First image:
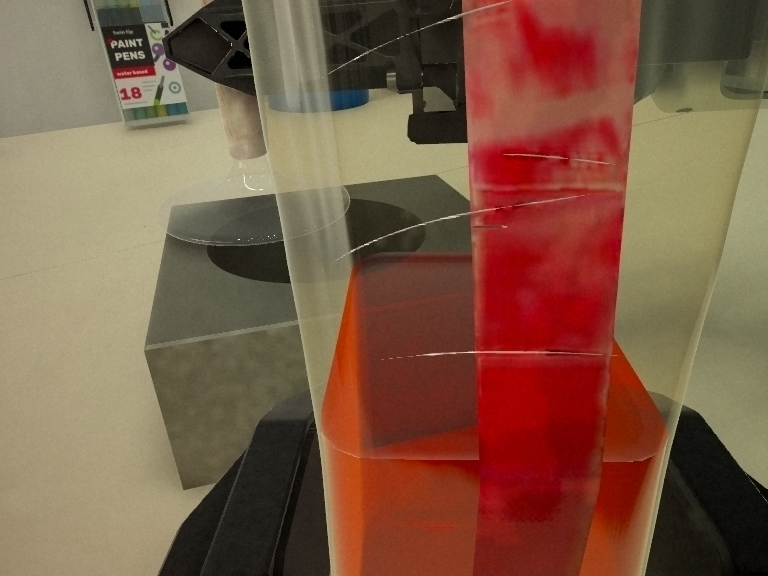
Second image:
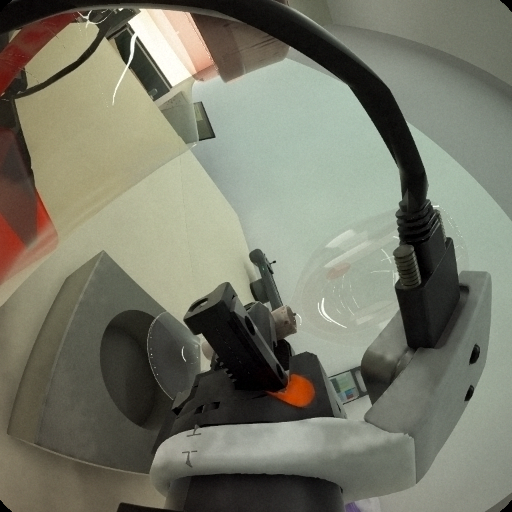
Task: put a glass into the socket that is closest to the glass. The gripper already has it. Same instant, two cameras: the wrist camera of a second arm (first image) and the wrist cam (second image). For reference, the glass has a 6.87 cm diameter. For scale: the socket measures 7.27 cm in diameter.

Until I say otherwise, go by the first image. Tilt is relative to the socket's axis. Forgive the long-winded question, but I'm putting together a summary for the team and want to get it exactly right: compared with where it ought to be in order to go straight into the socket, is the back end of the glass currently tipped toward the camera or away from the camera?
Toward

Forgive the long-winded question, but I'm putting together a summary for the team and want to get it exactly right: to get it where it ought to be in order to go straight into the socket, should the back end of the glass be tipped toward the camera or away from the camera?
Away

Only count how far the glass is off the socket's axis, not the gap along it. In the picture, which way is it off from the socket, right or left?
left

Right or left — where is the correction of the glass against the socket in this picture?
Right

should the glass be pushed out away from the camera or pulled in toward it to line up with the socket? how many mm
pulled in toward the camera, 24.4 mm

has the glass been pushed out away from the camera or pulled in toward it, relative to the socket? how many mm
pushed out away from the camera, 24.4 mm
